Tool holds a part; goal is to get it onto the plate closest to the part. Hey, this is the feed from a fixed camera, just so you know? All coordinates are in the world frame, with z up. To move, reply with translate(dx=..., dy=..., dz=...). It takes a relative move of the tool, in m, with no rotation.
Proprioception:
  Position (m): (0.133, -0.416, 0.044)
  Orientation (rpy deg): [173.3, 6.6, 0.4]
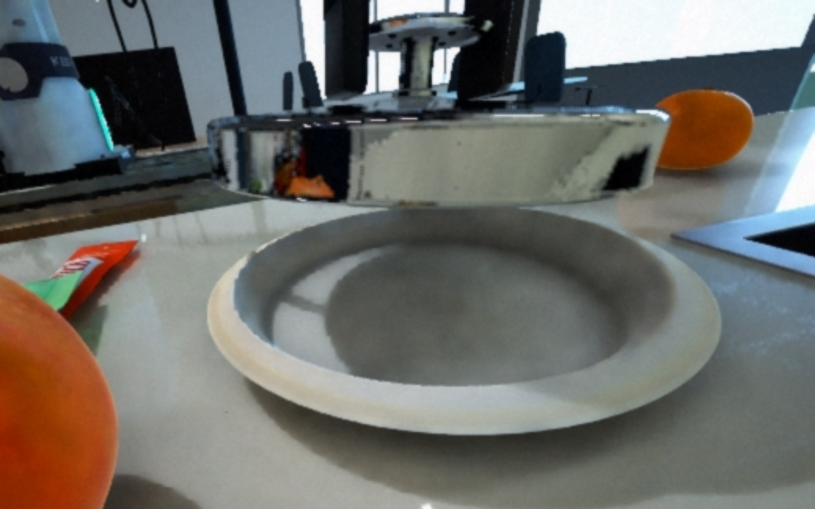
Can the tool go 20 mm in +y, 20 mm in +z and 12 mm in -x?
translate(dx=-0.012, dy=0.020, dz=0.020)
